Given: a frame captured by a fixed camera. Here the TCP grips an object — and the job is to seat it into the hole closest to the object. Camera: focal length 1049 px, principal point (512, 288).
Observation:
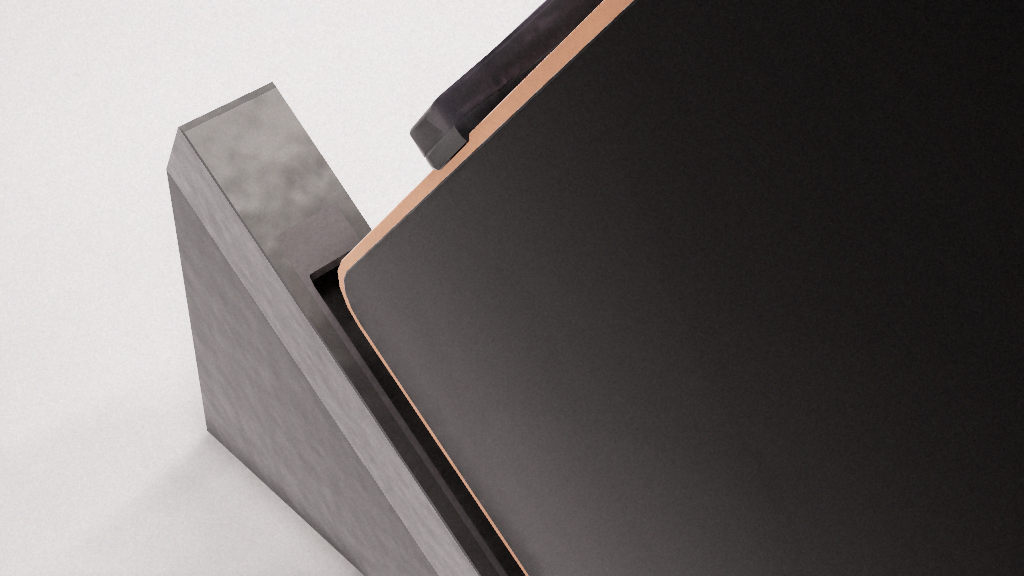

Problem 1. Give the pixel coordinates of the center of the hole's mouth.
(453, 442)
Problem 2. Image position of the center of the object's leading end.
(470, 449)
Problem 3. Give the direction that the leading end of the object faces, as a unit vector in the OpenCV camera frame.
[-0.41, 0.24, 0.88]
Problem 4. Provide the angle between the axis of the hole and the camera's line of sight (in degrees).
21.2
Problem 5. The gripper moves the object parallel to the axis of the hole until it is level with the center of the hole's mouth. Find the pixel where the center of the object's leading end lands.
(453, 454)
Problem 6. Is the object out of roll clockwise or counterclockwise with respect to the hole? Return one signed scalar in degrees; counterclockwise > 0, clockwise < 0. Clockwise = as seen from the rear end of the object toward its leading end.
0.4
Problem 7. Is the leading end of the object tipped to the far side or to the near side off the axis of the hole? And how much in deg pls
0.8° to the near side
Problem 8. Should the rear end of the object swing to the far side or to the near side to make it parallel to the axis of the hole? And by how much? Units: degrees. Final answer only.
0.8° to the near side
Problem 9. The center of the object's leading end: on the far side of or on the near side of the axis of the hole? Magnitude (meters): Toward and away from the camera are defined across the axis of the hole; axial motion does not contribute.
0.0007 m to the near side
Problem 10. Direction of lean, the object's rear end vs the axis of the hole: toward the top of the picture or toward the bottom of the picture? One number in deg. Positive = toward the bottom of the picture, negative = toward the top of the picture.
0.9
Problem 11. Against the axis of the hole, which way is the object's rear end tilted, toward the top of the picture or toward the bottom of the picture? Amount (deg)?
0.9° down
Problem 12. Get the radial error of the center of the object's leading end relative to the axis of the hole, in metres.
0.0021
